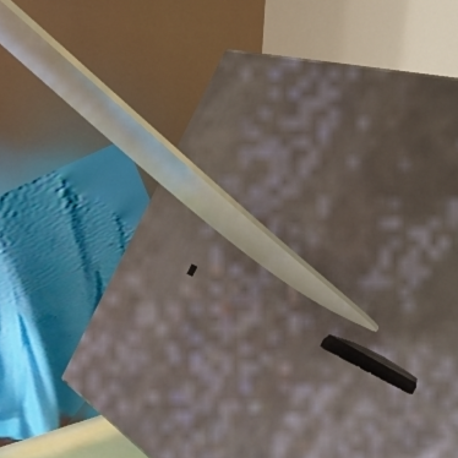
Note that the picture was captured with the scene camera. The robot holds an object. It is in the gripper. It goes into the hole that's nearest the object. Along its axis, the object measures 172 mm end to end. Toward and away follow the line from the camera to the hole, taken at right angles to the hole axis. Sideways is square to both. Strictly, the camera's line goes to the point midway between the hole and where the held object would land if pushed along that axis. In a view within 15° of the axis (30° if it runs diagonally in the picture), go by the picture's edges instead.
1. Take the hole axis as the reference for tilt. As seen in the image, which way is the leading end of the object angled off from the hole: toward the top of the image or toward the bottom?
bottom
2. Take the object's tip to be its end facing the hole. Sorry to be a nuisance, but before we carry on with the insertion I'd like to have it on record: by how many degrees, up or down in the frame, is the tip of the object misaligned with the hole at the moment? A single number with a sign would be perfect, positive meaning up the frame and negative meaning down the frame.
-4°
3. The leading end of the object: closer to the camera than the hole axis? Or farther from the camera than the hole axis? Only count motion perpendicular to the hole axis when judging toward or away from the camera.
Farther
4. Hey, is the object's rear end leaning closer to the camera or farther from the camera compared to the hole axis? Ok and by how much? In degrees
3° closer
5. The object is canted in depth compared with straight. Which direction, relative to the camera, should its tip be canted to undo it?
Toward the camera
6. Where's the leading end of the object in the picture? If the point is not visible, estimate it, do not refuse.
(357, 321)
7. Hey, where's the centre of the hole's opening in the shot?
(367, 360)
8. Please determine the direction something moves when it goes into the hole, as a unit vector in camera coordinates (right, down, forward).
[0.68, 0.28, 0.68]
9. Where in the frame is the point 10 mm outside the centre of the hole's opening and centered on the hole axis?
(314, 330)
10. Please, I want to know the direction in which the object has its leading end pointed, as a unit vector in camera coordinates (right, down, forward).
[0.61, 0.31, 0.73]
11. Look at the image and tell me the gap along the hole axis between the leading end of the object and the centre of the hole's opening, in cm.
0.3
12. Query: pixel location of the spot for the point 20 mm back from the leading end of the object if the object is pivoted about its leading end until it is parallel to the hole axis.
(238, 250)
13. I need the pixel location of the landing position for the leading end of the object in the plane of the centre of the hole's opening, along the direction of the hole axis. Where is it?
(373, 331)
